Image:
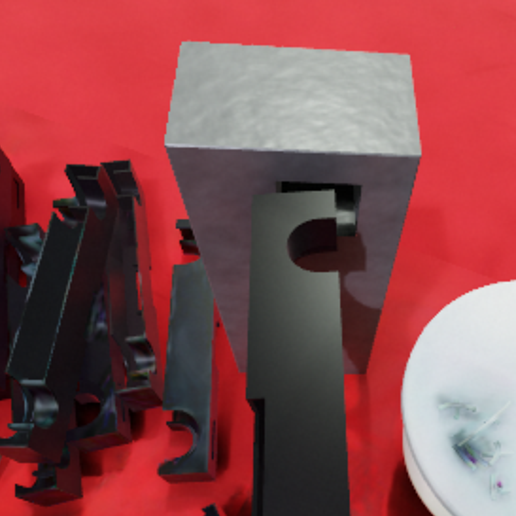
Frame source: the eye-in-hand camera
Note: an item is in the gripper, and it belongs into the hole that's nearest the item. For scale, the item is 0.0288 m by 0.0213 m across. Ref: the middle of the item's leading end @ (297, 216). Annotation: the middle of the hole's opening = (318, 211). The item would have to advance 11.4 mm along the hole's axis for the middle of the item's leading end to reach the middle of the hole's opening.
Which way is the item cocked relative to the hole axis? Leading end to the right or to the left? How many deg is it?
left, 1°

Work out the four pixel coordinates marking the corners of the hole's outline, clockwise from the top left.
(274, 181), (362, 184), (355, 236), (279, 234)

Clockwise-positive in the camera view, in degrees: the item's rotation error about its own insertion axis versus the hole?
-5°

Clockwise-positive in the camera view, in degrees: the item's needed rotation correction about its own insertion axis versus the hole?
5°

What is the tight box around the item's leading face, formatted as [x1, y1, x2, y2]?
[252, 189, 336, 240]

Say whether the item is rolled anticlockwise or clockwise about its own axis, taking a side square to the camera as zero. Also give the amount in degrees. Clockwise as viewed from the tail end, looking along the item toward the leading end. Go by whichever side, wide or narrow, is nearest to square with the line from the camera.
anticlockwise, 6°

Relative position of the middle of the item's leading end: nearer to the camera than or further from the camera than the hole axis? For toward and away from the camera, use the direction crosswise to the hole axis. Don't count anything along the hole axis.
nearer

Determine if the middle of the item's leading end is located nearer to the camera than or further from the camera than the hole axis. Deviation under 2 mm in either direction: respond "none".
nearer

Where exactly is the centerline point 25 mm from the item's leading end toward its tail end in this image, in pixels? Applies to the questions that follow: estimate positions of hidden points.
(297, 271)

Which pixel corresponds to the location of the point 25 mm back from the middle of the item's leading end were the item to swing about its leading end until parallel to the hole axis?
(296, 271)

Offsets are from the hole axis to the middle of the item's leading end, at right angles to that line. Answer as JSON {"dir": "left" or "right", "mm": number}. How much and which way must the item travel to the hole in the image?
{"dir": "right", "mm": 8}

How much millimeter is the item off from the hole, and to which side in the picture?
8 mm to the left
